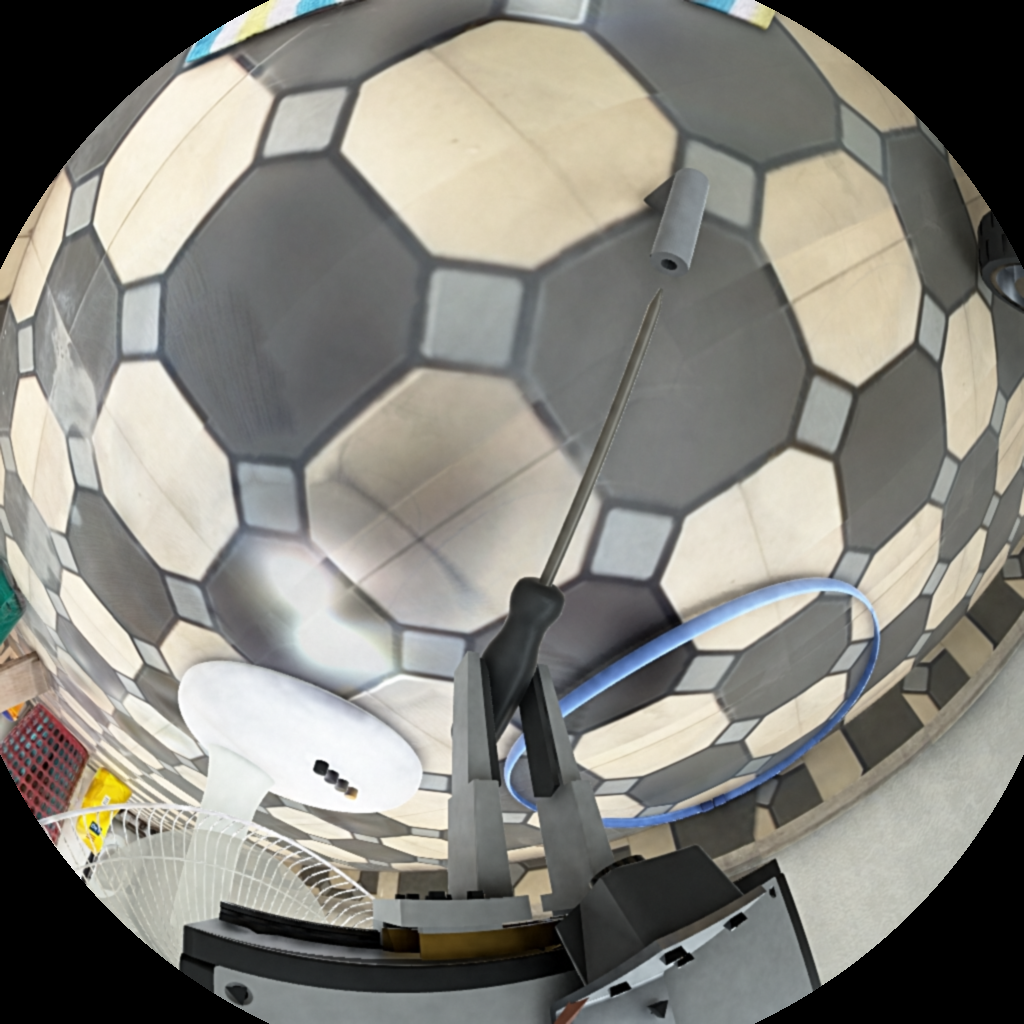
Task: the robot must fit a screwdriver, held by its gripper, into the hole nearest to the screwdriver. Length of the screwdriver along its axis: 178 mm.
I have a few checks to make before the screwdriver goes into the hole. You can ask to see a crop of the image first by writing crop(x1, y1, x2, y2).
crop(580, 210, 730, 360)
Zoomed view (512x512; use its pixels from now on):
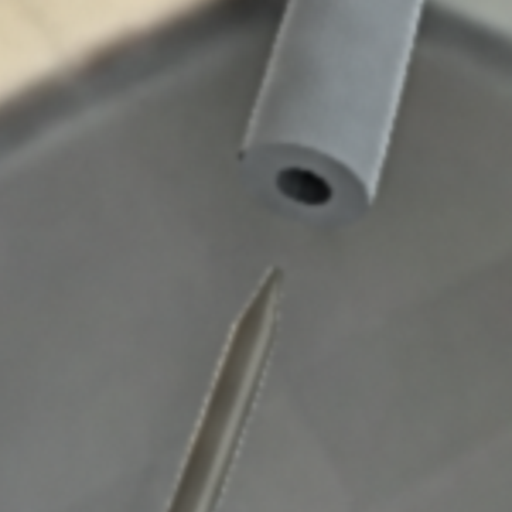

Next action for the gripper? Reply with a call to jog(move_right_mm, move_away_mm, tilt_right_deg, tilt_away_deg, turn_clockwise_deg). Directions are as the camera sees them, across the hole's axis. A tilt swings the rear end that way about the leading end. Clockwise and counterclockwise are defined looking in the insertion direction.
jog(0.1, -5.2, 1, -2, 0)

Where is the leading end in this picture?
[276, 271]

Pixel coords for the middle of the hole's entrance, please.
[303, 186]

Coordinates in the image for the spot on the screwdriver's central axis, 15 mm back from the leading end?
[234, 392]

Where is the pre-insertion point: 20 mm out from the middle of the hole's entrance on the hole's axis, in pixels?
[255, 344]

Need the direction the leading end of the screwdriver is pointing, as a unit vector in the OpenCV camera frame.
[0.37, -0.92, -0.12]

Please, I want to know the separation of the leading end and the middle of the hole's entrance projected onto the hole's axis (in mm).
8

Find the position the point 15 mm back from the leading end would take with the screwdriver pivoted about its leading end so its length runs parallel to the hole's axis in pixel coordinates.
[238, 392]

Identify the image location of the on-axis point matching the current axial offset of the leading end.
[285, 245]

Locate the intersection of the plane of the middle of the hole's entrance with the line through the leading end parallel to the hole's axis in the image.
[294, 213]

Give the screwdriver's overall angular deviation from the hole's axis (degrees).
2
